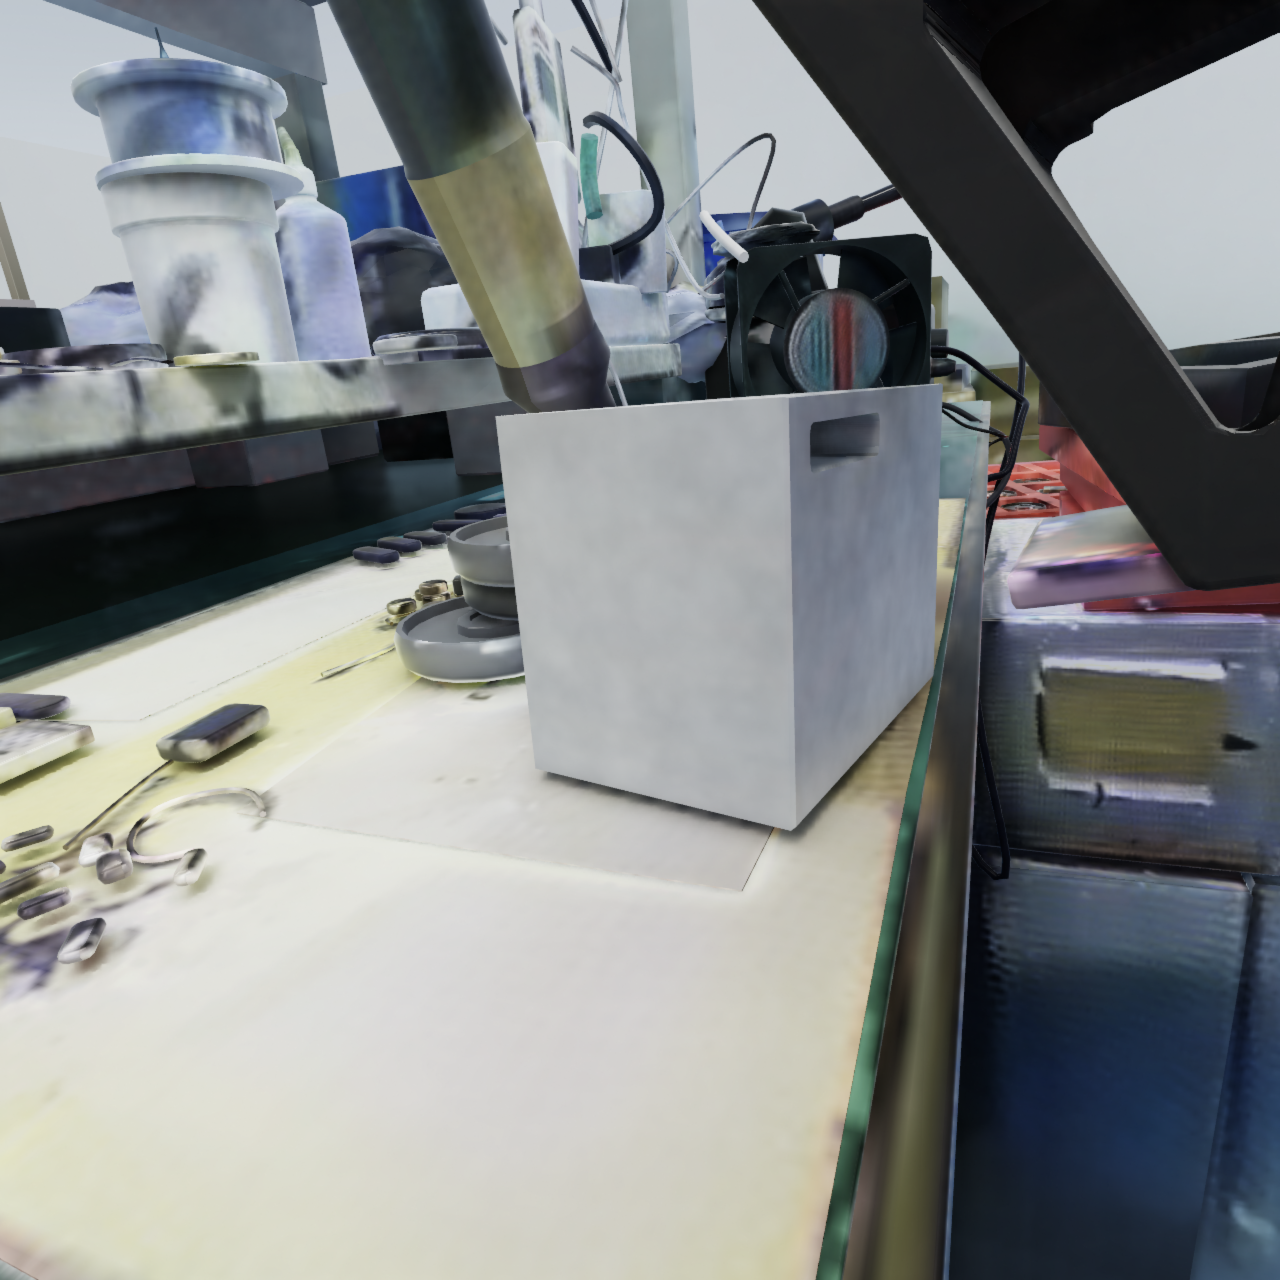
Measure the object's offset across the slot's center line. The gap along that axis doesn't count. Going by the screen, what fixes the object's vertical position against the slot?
Bring it higher
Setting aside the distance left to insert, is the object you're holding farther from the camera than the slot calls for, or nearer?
Farther
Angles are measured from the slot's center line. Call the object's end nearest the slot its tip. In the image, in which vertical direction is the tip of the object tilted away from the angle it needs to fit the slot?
Down
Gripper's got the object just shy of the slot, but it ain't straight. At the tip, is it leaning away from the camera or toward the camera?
Away
